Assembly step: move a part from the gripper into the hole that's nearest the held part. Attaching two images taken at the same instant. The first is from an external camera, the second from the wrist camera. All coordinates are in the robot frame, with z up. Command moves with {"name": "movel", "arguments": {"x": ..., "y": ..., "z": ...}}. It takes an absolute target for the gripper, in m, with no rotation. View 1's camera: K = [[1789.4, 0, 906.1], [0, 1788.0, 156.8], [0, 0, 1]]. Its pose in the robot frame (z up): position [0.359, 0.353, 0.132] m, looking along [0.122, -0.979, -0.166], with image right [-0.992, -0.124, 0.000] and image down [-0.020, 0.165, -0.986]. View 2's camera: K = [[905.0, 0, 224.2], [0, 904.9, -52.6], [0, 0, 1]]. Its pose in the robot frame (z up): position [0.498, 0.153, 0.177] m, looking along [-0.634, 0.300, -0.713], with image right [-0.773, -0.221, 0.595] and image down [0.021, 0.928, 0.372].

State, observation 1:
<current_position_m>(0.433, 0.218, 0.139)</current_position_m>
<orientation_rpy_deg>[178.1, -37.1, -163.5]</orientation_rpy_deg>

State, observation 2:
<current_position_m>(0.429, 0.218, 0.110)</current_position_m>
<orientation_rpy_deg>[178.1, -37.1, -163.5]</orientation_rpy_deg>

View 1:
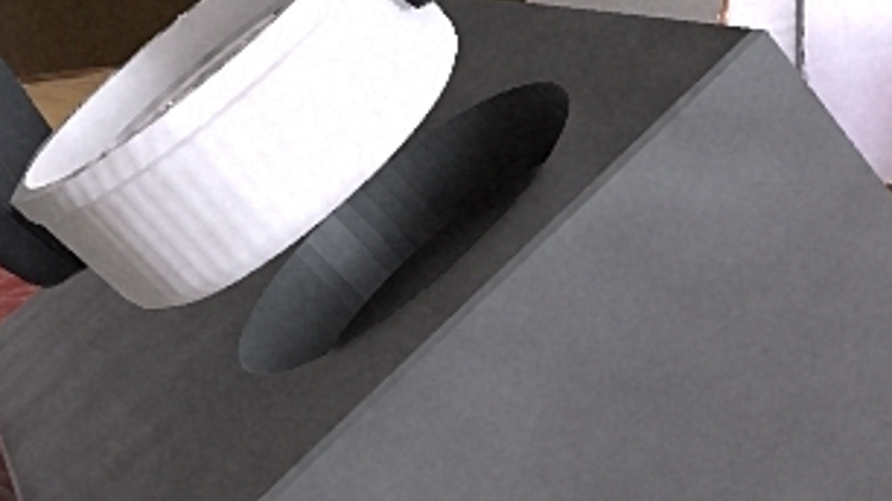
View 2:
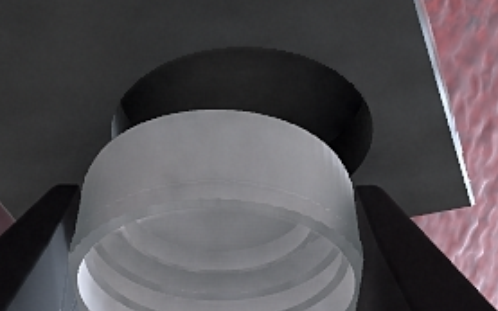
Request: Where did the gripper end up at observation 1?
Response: (0.433, 0.218, 0.139)

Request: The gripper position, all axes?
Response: (0.429, 0.218, 0.110)
